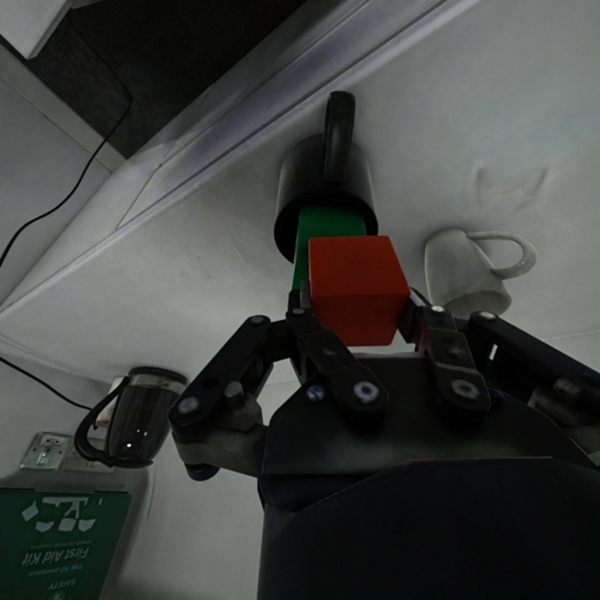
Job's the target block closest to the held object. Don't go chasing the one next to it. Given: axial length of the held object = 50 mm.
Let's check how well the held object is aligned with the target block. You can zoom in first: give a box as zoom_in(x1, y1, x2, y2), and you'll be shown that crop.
zoom_in(270, 150, 490, 370)
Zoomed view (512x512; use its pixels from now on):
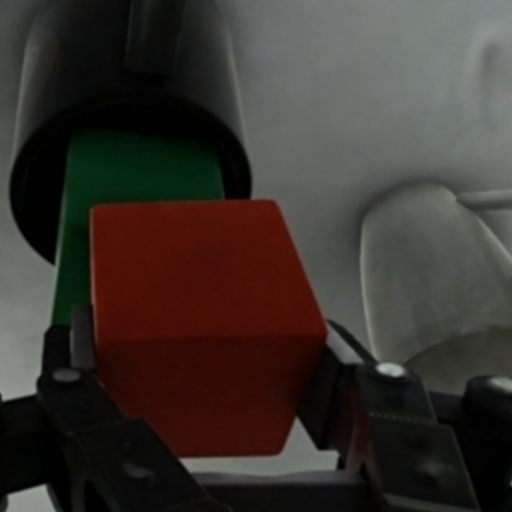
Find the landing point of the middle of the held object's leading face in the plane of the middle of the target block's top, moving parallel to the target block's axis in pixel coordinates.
(174, 259)
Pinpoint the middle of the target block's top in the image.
(132, 292)
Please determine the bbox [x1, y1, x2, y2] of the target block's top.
[49, 227, 233, 345]
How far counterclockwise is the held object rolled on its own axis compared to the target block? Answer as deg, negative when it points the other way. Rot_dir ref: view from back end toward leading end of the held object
9
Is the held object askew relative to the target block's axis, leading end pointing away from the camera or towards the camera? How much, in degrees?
Away, 6 degrees
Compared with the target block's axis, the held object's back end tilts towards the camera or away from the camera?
Towards
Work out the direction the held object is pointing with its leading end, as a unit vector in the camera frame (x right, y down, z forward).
[0.00, -0.74, 0.67]
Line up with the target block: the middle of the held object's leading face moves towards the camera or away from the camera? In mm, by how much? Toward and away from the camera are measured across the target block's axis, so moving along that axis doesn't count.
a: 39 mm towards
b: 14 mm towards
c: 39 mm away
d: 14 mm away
d
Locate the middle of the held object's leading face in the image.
(175, 269)
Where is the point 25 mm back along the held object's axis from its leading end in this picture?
(186, 331)
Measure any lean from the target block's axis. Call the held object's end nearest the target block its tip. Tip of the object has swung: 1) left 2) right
1
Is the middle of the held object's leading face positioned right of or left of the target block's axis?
Right
